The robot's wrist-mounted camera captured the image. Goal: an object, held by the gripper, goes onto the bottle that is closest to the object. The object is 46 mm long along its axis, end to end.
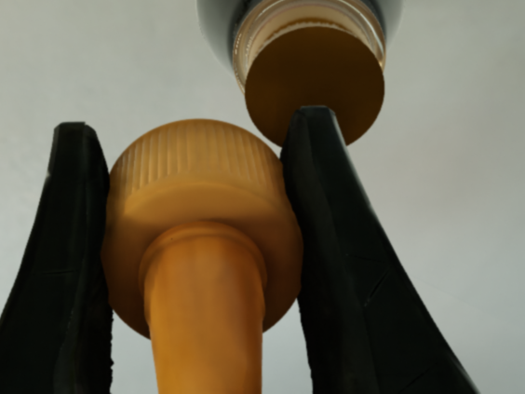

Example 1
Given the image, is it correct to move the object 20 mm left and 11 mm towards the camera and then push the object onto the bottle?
Not yet. That move goes the wrong way. Swing the object's tail end 7° left, pivoting on its leading end. Shift the object 20 mm right and 11 mm towards the camera. Then slide it straight on.
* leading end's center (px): (197, 201)
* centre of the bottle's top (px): (313, 93)
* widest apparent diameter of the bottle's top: 141 px
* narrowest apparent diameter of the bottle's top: 127 px
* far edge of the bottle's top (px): (310, 155)
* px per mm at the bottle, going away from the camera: 5.1
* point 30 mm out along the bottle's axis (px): (326, 170)
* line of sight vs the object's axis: 31°
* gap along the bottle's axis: 21 mm
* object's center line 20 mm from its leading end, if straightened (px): (184, 274)
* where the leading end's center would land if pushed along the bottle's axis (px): (206, 145)
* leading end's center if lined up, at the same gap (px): (322, 144)
